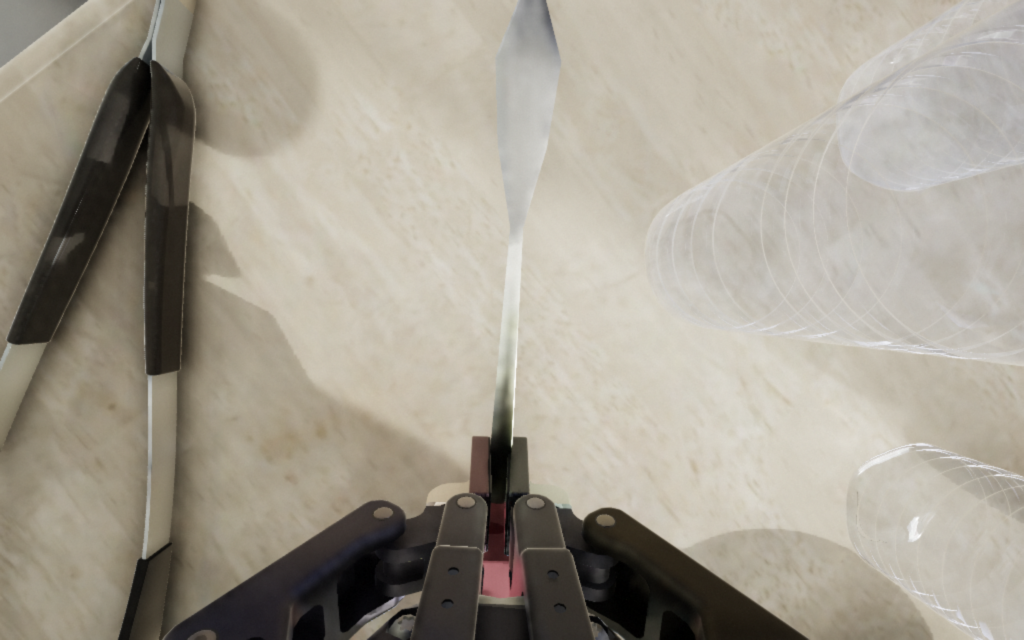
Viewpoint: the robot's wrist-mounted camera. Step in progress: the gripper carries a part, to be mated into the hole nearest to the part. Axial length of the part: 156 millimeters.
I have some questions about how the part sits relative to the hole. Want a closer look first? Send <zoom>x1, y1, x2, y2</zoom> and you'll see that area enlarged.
<zoom>430, 450, 550, 570</zoom>
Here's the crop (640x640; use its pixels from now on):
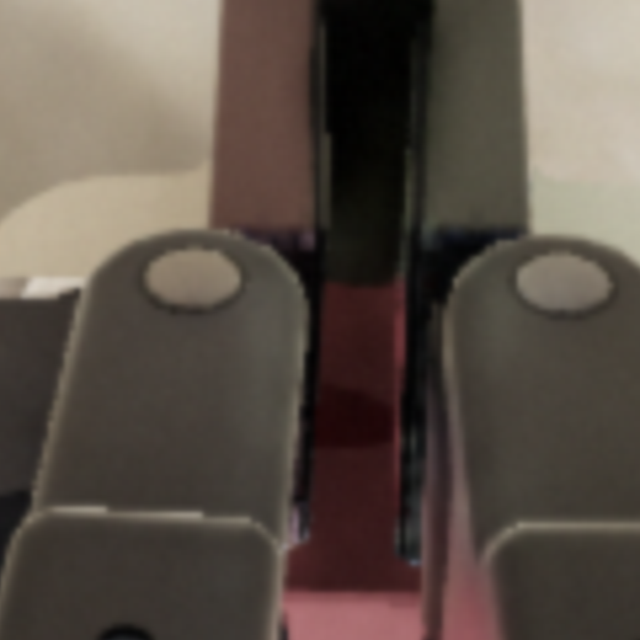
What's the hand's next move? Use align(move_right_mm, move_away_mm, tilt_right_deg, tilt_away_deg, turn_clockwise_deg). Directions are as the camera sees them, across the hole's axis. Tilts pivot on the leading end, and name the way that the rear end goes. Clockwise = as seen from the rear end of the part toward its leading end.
align(-2.2, -1.6, 0, -6, 0)
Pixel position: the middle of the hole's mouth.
(315, 414)
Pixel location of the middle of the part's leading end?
(358, 282)
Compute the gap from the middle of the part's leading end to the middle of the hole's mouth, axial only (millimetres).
9
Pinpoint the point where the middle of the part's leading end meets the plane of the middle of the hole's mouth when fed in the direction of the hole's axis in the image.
(350, 399)
